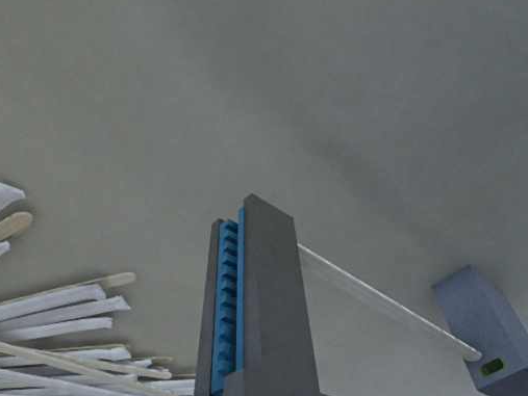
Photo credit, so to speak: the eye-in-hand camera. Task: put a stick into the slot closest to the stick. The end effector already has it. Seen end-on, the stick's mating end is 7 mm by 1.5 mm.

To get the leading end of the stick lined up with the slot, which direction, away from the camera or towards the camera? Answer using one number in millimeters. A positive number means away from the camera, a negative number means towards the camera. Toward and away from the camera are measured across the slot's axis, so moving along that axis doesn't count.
-5.0

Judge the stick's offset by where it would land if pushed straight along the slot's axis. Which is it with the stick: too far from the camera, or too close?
Too far from the camera, 5.0 mm.

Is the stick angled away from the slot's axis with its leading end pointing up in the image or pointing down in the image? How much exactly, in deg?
Down, 1°

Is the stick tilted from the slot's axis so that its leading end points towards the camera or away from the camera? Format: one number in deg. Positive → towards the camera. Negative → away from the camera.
1

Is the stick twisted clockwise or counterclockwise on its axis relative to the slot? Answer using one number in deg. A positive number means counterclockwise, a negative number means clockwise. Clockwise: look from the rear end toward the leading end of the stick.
-4

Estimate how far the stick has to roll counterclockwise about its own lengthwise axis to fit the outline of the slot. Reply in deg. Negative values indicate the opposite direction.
4

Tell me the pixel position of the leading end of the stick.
[476, 358]

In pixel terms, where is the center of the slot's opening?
[491, 367]

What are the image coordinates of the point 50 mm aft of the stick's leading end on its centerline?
[414, 322]

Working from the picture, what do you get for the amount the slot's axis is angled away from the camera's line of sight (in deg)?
27°

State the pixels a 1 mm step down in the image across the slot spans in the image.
2.3

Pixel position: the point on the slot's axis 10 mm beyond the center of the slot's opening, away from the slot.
[481, 361]

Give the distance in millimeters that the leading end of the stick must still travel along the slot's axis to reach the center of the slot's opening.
4.6 mm

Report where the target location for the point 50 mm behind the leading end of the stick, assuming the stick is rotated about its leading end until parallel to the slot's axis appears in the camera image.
[414, 323]

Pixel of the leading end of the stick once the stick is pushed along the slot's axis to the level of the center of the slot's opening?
[481, 361]
